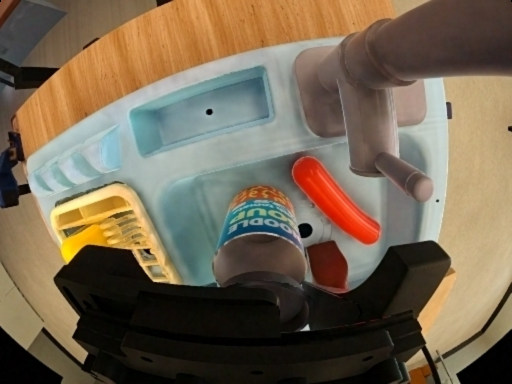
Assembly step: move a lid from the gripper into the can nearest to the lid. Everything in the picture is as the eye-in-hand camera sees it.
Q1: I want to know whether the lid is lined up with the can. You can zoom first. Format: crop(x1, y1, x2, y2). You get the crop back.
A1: crop(140, 170, 320, 350)
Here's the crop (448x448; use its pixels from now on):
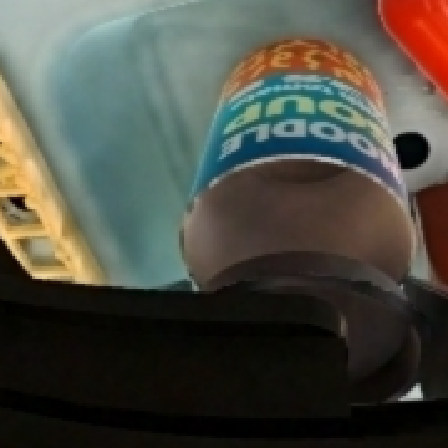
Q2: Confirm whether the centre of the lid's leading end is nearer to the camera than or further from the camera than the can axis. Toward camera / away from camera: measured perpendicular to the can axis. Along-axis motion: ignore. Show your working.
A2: Leading end at (299, 331), can at (298, 254)
Gap along the axis ≈ 12.1 mm
Pushed straight in, it lands at (300, 299)
Its miss has a component of 44.5 px further from the camera
Scale that way ≈ 2.59 px/mm
Offset = 44.5 / 2.59 = 17.2 mm
Final answer: Further
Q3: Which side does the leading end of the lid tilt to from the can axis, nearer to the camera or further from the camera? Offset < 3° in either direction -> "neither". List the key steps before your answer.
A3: If it were straight, the lid would be seen about 50° from end-on
It's seen about 51° from end-on
Its rear end leans 51 - 50 = 1° further from the camera, so its leading end points nearer to the camera
Final answer: neither
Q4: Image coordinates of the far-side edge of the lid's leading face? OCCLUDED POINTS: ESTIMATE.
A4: (297, 390)
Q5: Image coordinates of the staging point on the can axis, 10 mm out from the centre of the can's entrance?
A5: (297, 281)
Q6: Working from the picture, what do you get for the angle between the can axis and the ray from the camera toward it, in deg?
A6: 42
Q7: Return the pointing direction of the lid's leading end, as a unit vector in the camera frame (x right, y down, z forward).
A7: [0.00, -0.37, 0.93]
